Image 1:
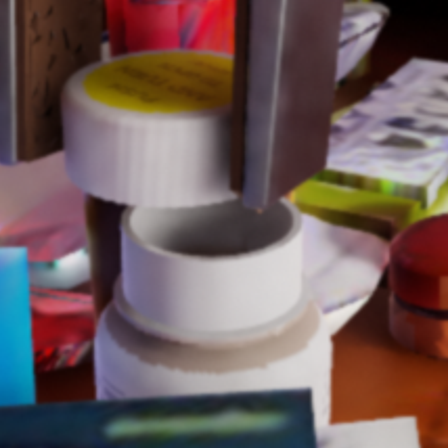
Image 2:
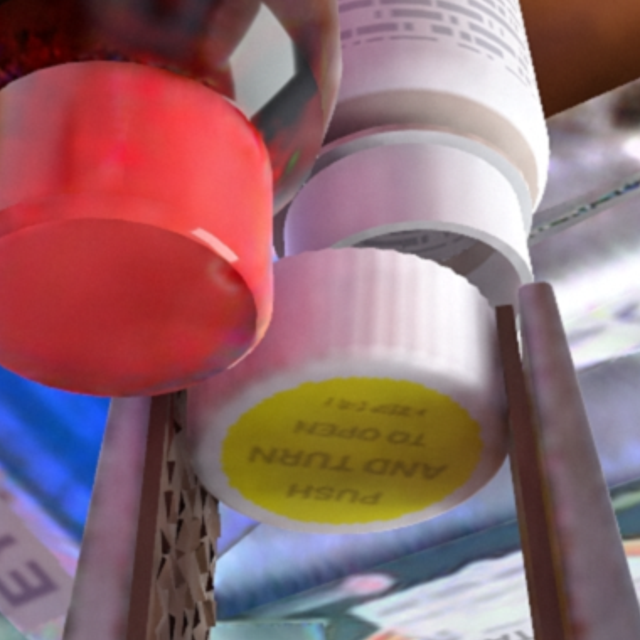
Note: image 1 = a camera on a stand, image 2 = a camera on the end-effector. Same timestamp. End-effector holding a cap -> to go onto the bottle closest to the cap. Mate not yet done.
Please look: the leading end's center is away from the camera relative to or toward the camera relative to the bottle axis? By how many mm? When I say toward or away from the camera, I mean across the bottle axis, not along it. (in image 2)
Toward, 2.1 mm
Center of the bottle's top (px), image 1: (211, 218)
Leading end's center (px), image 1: (172, 162)
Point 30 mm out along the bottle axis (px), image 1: (210, 53)
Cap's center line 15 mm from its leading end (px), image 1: (170, 81)
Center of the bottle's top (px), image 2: (411, 306)
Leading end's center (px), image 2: (345, 352)
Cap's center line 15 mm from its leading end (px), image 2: (352, 455)
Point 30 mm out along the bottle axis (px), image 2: (436, 511)
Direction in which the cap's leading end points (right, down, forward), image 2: [-0.07, -0.79, 0.62]
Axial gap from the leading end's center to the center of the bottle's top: 7.9 mm
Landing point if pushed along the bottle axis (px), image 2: (341, 302)
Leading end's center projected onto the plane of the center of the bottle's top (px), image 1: (173, 204)

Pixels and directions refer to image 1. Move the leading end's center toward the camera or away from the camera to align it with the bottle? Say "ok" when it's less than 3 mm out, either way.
Toward

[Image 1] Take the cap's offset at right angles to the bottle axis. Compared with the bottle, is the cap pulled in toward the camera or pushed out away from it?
Pushed out
